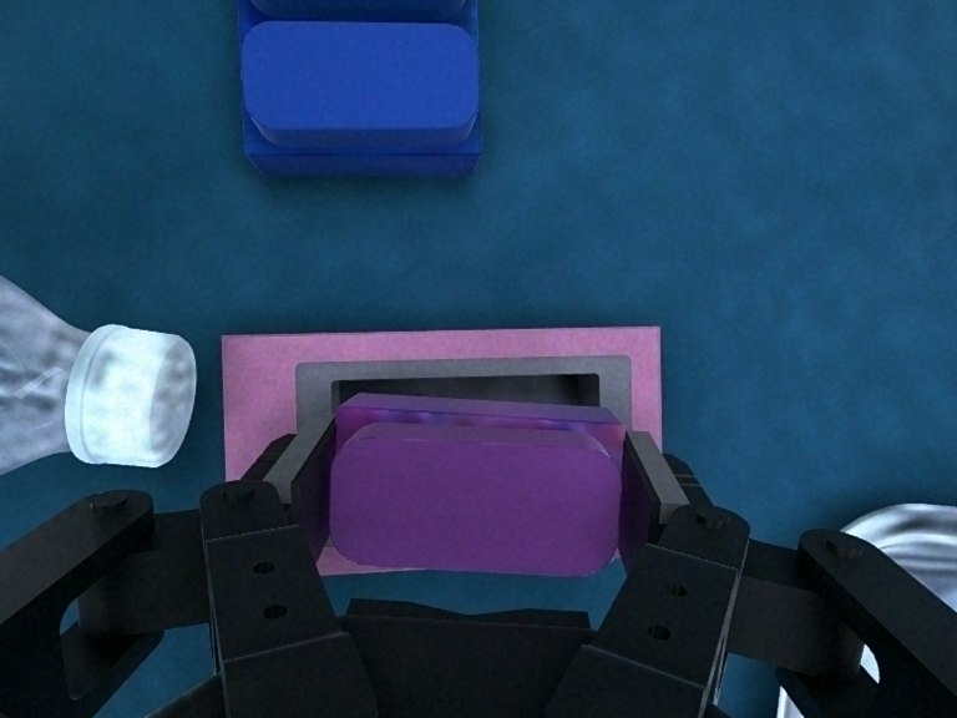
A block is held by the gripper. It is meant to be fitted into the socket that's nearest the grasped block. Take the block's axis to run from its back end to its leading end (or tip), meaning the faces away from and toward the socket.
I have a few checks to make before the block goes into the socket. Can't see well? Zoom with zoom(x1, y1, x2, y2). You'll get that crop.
zoom(210, 200, 720, 710)
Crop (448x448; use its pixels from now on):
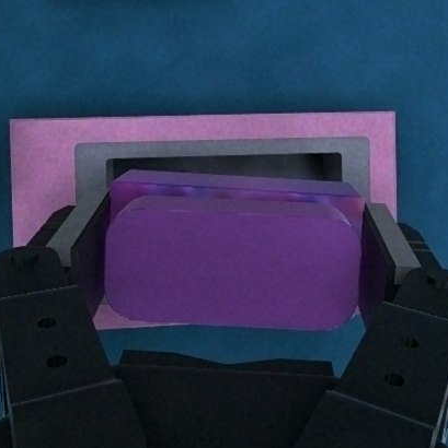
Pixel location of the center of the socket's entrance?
(227, 219)
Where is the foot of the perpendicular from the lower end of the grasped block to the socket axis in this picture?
(229, 221)
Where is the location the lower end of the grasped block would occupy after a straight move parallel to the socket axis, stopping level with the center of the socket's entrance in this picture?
(234, 227)
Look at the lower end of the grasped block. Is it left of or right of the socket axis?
Right
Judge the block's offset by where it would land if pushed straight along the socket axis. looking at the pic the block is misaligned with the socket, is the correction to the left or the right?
to the left
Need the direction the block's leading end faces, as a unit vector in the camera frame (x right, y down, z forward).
[0.01, -0.10, 1.00]
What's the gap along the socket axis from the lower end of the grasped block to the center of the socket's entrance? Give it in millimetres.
Unclear from nearly end-on: about 0 to 14 mm. A look from the side would settle it.
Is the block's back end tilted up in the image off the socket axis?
No
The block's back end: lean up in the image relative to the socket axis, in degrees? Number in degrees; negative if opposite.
-4
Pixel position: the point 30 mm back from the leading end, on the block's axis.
(235, 262)
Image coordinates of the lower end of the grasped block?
(236, 229)
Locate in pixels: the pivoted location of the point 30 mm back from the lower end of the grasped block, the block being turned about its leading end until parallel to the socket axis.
(251, 252)
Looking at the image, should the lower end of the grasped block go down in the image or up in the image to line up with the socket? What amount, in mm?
Up, 2 mm
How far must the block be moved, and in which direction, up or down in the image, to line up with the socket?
2 mm up
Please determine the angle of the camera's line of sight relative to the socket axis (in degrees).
10°
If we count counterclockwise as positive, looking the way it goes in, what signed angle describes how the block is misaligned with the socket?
-4°
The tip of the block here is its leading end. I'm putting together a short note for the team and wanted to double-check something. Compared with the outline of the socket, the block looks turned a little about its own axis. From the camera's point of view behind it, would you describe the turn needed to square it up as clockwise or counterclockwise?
Counterclockwise
